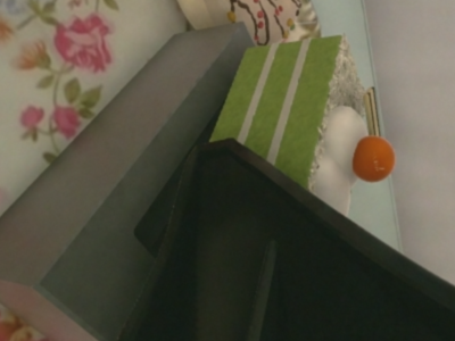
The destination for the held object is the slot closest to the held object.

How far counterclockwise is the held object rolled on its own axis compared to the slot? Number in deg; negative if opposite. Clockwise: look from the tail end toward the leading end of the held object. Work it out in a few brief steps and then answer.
Across its leading end, its midline runs from [200, 257] to [263, 77]
Matched to the slot, that would run from [189, 246] to [269, 89]
So it's rolled about 10° counterclockwise
Answer: 10
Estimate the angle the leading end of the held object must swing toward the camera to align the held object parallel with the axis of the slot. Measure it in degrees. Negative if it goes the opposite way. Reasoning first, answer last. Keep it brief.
Leading end at [236, 155]
30 mm back along its center line: [333, 154]
If it were straight, that would be at [328, 154]
The difference has a component of 5.1 px away from the camera
At about 1.63 px/mm, that's 5.1 / 1.63 = 3.1 mm
Its tail end leans asin(3.1 / 30) = 6° that way, so its leading end points toward the camera
Answer: -6
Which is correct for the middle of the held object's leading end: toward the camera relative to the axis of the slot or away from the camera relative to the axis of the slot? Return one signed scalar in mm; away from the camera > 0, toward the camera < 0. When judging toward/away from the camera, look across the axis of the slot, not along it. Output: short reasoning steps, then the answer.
Leading end at [236, 155], slot at [221, 175]
Gap along the axis ≈ 8.1 mm
Pushed straight in, it lands at [214, 155]
Its miss has a component of 7.1 px toward the camera
Scale that way ≈ 2.09 px/mm
Offset = 7.1 / 2.09 = 3.4 mm
Answer: -3.4
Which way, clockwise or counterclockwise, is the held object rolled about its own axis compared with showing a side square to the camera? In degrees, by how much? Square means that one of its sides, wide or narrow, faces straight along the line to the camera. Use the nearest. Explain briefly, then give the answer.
Across its leading end, its midline runs from [200, 257] to [263, 77]
Square to the camera, that would run from [236, 264] to [235, 50]
So it's rolled about 35° clockwise
Answer: Clockwise, 35 deg
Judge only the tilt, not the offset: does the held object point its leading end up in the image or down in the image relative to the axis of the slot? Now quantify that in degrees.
0 deg
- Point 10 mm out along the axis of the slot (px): [247, 176]
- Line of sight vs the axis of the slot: 51 deg
